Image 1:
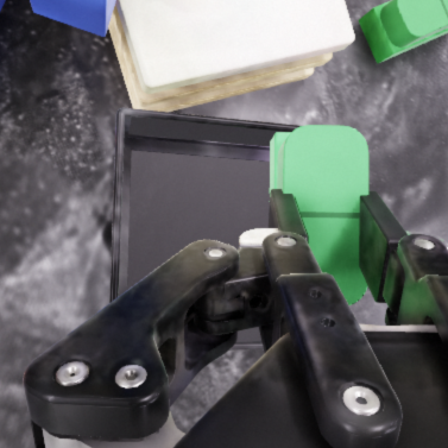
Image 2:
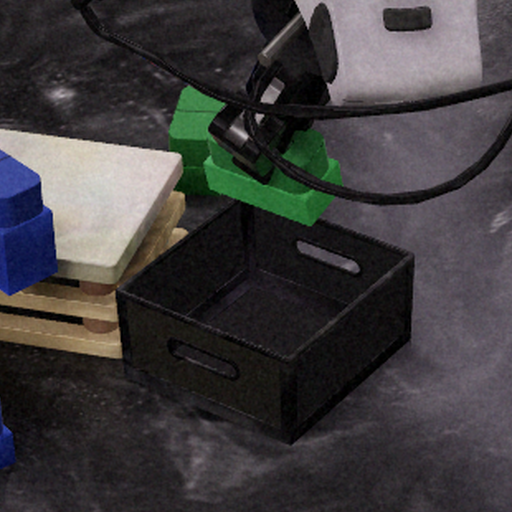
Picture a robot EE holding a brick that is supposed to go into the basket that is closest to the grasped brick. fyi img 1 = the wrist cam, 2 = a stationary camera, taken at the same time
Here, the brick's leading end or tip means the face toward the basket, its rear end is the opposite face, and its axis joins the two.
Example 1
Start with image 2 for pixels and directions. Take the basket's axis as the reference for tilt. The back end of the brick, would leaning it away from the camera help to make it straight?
Yes
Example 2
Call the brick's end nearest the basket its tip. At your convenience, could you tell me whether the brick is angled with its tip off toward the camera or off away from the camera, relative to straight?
Away
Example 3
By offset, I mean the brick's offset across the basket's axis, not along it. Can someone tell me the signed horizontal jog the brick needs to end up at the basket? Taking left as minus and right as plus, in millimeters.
-6.5 mm
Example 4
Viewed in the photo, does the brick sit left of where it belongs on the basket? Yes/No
No
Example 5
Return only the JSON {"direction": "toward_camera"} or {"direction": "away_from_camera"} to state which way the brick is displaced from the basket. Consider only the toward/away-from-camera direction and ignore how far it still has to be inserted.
{"direction": "away_from_camera"}
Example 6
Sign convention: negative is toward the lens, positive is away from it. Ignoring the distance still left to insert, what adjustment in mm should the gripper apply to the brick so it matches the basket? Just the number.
-20.5
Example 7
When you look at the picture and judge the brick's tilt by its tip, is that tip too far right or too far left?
The tip is too far right.
